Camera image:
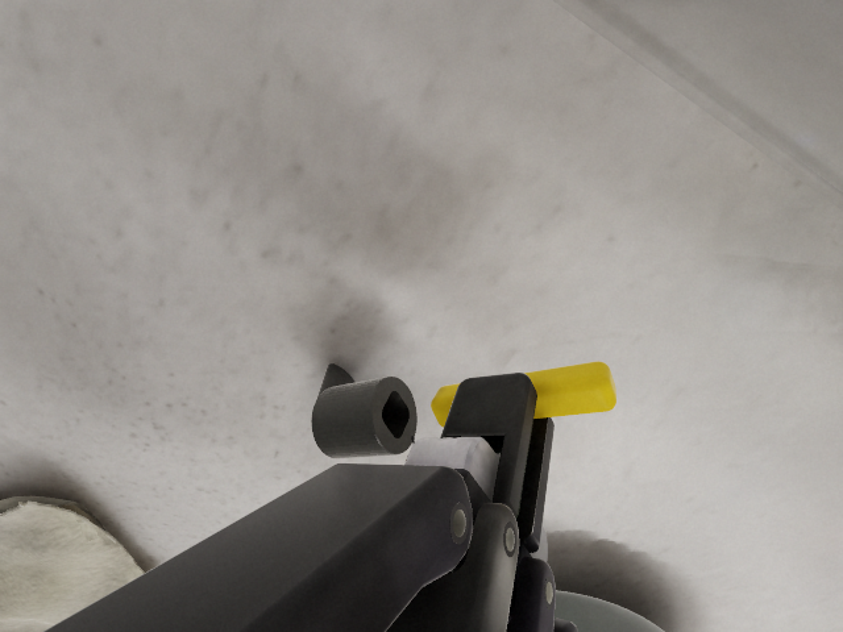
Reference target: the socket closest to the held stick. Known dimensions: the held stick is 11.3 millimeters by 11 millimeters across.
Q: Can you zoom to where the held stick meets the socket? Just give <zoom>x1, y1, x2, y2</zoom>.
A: <zoom>380, 320, 640, 580</zoom>
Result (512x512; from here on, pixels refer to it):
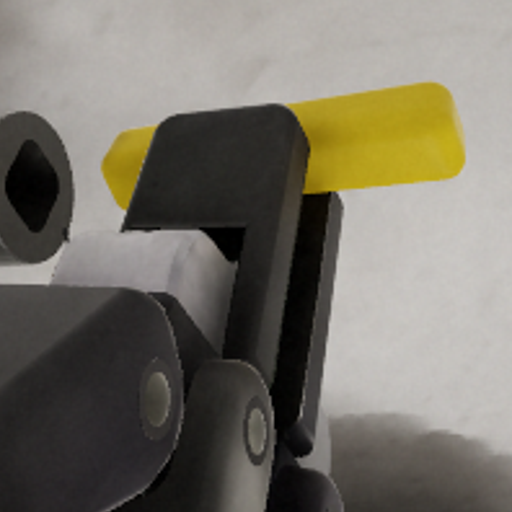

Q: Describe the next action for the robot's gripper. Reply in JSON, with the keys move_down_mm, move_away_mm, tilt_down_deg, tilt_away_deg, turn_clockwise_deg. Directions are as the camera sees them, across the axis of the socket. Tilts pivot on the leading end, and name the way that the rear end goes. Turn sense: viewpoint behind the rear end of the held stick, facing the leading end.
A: {"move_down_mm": 0.5, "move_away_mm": 0.1, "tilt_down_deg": 0, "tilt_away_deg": 0, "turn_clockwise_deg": -8}

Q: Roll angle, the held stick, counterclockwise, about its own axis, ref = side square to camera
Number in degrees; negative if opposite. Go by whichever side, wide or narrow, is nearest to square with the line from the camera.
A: 34

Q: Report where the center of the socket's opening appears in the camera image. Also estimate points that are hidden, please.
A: (33, 185)

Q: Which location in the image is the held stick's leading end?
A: (115, 172)

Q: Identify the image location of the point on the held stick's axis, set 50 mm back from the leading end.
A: (437, 129)

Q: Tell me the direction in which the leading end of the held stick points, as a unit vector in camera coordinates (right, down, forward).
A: [-0.84, 0.22, 0.49]

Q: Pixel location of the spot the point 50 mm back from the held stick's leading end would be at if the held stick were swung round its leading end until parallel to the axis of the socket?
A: (437, 130)

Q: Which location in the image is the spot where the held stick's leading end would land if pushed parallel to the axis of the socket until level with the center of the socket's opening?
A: (32, 182)
